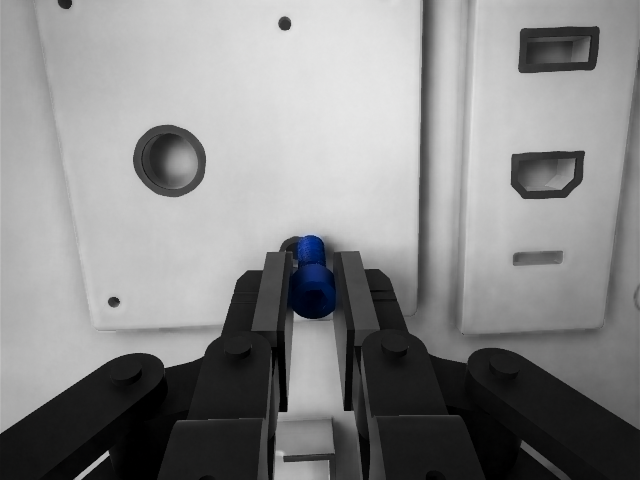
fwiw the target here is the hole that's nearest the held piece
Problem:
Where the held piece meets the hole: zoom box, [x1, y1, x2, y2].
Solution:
[250, 210, 380, 340]
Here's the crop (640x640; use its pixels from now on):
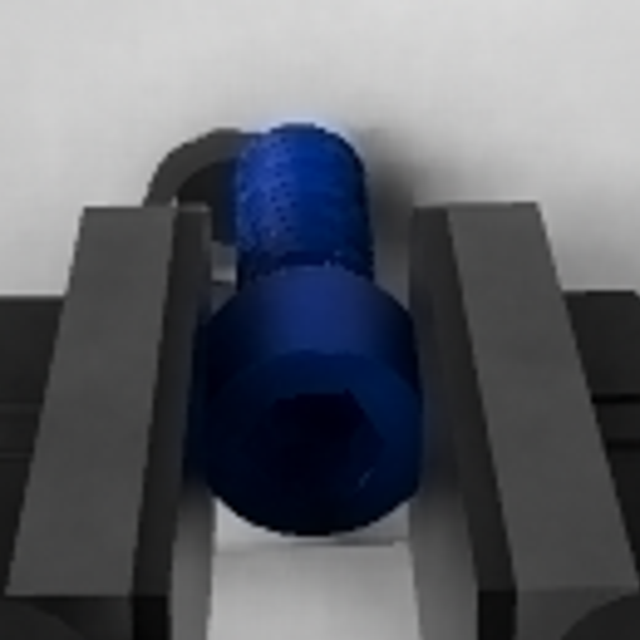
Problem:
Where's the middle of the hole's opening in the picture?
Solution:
(235,223)
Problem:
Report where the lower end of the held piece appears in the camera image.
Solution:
(300,175)
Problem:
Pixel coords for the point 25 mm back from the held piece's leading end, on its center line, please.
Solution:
(313,414)
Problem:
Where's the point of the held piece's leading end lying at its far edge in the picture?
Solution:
(298,231)
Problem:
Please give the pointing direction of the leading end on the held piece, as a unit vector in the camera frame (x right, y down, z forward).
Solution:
[-0.04, -0.51, 0.86]
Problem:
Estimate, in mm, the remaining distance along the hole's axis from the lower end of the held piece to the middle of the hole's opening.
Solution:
4.2 mm
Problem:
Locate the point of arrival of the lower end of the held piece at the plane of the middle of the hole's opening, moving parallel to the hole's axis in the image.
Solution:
(299,158)
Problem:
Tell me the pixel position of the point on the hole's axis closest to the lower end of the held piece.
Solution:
(233,242)
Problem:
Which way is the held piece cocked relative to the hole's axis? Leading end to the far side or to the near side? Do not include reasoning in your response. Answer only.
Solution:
near side
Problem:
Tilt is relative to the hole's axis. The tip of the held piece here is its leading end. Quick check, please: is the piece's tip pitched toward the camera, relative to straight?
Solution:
Yes
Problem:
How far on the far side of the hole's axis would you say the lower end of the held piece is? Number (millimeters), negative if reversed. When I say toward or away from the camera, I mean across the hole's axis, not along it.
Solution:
-4.5
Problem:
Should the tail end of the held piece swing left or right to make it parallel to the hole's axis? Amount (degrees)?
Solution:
left, 1.4°
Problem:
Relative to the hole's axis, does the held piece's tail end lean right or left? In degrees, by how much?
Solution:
right, 1.4°
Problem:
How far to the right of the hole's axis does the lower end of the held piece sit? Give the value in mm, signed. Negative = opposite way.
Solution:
+4.2
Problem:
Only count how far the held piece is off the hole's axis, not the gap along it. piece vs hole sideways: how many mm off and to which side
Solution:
4.2 mm, right
